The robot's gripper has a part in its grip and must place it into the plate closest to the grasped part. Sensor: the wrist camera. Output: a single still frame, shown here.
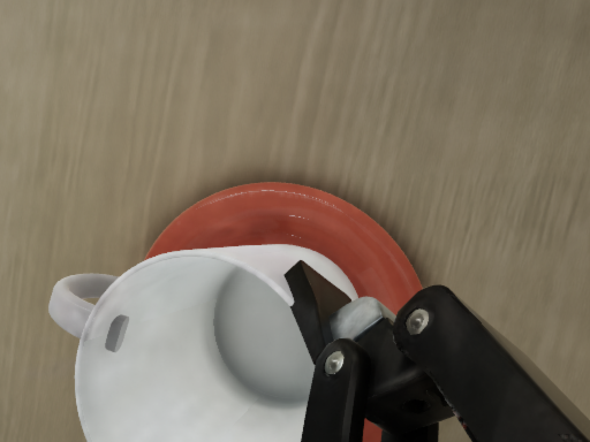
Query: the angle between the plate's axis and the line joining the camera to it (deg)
22
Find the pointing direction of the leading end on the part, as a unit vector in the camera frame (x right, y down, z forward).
[0.27, -0.03, 0.96]
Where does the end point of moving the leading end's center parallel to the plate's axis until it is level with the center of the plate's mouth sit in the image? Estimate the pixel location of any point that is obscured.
[290, 319]
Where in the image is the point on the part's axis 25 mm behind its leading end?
[268, 337]
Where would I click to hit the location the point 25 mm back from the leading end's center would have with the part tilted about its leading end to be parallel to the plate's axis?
[273, 339]
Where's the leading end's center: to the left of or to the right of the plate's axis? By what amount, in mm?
9.6 mm right
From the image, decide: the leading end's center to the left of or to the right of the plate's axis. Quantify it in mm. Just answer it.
9.6 mm right
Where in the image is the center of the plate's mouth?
[268, 342]
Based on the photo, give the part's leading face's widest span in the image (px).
155
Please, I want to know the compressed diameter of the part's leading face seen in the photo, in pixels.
144
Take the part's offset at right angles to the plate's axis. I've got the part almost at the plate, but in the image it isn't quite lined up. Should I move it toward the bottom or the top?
bottom
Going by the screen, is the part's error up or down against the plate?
The error is up on the screen.
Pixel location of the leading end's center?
[287, 322]
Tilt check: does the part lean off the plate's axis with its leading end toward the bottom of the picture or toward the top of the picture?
down
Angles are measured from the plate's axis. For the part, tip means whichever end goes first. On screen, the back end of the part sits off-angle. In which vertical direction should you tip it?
Down
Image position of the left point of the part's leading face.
[216, 317]
